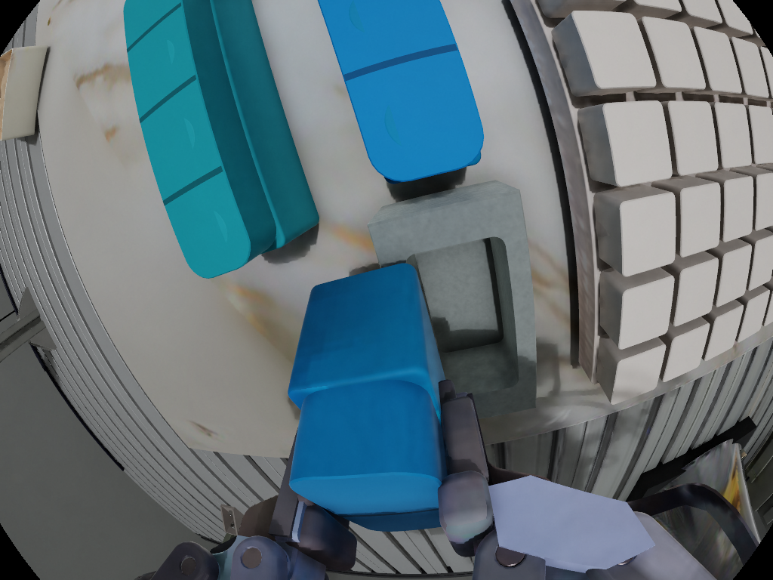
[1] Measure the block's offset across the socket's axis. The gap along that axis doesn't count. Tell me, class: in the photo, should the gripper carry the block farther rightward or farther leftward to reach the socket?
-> It should carry it farther rightward.
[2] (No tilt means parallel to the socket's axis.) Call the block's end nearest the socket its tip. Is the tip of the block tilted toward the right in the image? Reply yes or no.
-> no
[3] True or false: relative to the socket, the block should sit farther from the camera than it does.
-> False
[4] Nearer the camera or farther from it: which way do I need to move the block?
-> Nearer the camera.
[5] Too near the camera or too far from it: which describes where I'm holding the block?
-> Too far from it.
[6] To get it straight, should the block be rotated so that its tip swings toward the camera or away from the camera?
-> Away from the camera
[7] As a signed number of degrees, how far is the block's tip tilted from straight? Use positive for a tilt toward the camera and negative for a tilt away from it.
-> +12°
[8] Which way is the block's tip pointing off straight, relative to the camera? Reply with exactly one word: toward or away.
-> toward
